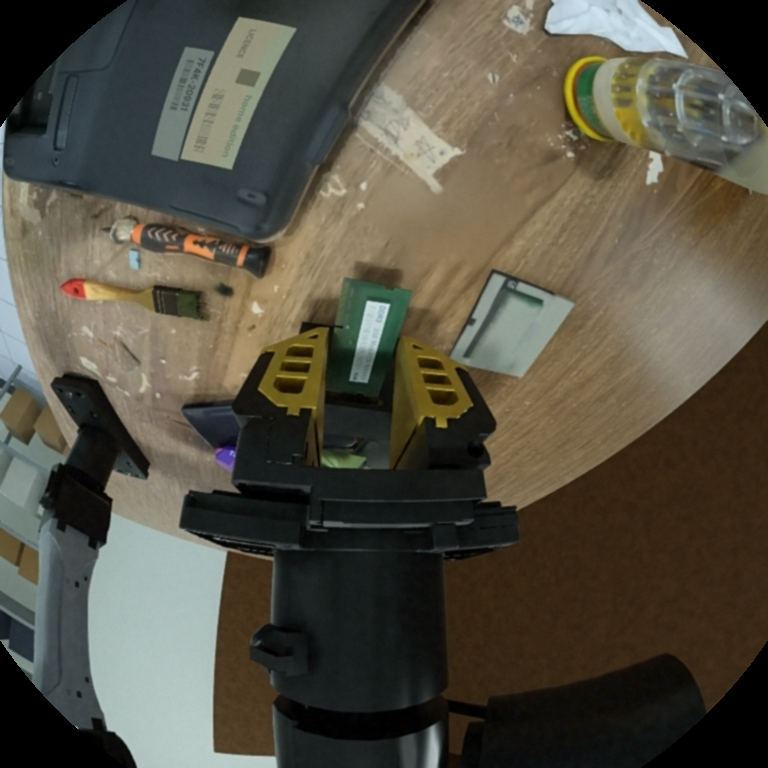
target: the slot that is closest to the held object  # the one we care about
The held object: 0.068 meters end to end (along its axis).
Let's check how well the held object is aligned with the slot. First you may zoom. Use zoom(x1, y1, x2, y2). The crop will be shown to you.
zoom(240, 280, 430, 470)
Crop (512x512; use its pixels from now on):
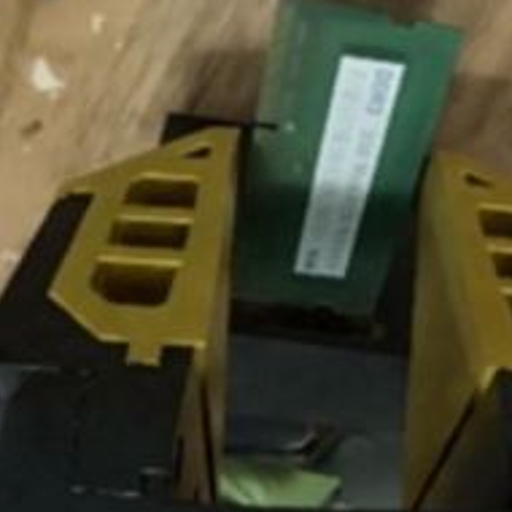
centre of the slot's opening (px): (296, 318)
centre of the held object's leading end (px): (299, 306)
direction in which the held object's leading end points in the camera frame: [-0.24, 0.70, 0.67]
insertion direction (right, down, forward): [-0.25, 0.67, 0.69]
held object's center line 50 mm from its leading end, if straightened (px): (354, 111)
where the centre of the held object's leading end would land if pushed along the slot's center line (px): (297, 312)
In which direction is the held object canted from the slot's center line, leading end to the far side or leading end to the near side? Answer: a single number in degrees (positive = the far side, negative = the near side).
-2
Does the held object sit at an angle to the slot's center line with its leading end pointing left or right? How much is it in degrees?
right, 1°
